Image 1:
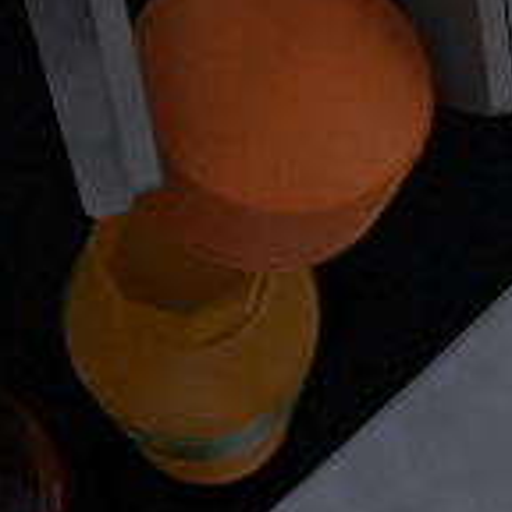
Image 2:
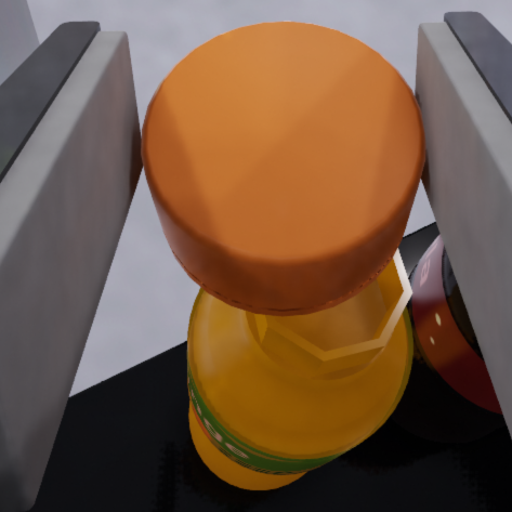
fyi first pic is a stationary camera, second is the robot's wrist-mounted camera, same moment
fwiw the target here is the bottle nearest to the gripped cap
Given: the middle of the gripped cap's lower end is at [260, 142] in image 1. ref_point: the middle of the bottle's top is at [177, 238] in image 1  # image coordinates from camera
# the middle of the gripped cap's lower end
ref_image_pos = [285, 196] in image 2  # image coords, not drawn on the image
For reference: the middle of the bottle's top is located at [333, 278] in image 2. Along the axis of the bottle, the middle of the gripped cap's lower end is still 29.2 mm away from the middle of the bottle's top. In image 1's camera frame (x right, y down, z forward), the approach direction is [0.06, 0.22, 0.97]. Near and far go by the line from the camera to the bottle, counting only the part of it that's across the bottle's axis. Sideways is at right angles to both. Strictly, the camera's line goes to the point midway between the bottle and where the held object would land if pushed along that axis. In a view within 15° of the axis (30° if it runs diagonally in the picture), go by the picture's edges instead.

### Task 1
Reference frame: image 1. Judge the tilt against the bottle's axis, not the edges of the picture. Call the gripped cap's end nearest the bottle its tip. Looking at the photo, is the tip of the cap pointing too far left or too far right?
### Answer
It's pointing too far left.
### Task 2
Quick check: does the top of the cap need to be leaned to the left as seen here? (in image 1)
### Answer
Yes.
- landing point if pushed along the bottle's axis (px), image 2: [265, 267]
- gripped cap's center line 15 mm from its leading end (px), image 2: [285, 139]
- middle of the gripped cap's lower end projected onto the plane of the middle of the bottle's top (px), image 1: [256, 228]
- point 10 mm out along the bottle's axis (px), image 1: [172, 213]
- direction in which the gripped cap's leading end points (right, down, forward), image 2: [-0.04, 0.51, 0.86]
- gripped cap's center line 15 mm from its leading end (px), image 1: [279, 80]
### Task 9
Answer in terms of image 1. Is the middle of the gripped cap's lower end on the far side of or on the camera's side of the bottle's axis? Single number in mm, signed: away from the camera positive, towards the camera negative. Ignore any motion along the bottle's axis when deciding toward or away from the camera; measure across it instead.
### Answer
1
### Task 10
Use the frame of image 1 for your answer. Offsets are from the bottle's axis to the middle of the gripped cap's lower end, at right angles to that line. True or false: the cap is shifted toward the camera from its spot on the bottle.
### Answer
False
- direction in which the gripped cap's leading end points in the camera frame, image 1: [-0.06, 0.22, 0.97]
